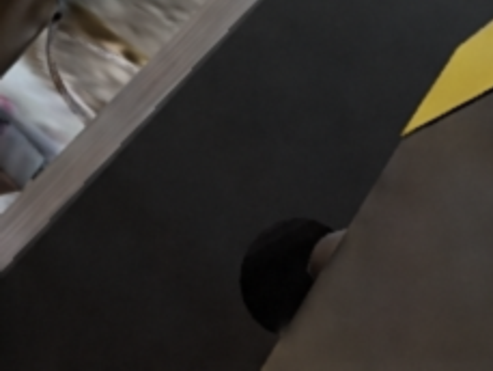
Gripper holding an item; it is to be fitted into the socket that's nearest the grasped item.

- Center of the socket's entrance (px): (298, 277)
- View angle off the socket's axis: 25 deg
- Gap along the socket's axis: 2.3 mm
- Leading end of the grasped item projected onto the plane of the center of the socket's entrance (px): (296, 276)

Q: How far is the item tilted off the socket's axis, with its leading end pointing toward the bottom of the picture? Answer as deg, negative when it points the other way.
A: -5
